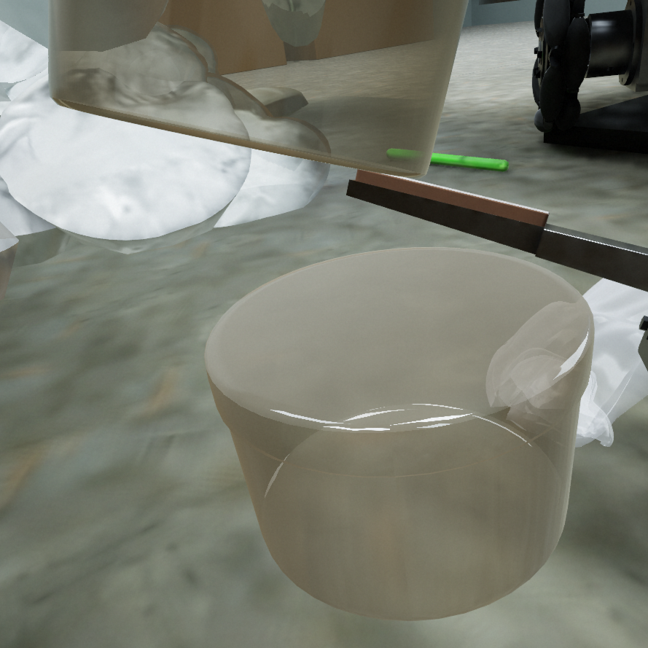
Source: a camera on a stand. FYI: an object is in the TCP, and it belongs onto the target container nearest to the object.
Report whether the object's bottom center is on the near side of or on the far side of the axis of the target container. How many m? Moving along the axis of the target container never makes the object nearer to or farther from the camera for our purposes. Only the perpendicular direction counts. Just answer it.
0.0274 m to the far side

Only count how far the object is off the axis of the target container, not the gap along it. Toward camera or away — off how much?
27.4 mm away from the camera.

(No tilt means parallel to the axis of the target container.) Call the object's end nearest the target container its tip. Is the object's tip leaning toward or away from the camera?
It's leaning toward the camera.
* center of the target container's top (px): [392, 312]
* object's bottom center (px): [251, 144]
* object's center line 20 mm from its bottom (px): [261, 57]
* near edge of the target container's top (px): [431, 422]
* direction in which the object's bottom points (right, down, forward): [-0.19, 0.92, 0.34]

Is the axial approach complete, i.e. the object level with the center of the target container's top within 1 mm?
no
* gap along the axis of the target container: 0.0391 m
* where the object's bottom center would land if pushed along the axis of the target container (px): [279, 286]
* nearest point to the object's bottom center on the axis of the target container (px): [377, 148]
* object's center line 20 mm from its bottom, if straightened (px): [233, 55]
